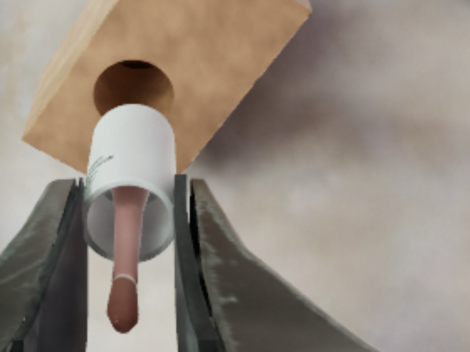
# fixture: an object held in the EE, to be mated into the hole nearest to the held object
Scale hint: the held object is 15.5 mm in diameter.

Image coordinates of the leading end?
(133, 139)
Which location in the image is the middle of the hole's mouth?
(133, 96)
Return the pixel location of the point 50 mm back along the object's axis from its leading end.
(124, 291)
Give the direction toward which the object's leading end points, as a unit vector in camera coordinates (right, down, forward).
[-0.02, -0.38, 0.92]
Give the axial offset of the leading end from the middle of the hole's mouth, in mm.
23.8 mm
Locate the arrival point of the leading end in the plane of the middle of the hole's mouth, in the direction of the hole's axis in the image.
(138, 81)
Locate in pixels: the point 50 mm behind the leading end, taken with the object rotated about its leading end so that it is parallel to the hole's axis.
(118, 324)
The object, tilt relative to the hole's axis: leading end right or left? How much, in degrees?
0°
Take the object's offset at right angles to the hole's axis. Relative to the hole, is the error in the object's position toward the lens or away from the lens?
Toward the lens
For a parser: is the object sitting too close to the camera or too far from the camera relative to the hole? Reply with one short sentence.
It is too close to the camera.
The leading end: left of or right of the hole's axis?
right
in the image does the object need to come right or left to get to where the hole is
left
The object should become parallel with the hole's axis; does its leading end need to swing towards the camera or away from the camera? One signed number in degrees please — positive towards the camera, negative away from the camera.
+7
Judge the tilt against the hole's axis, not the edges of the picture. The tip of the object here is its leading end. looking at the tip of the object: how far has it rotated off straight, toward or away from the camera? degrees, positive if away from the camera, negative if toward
+7°
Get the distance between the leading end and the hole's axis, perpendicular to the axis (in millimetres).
3.7 mm
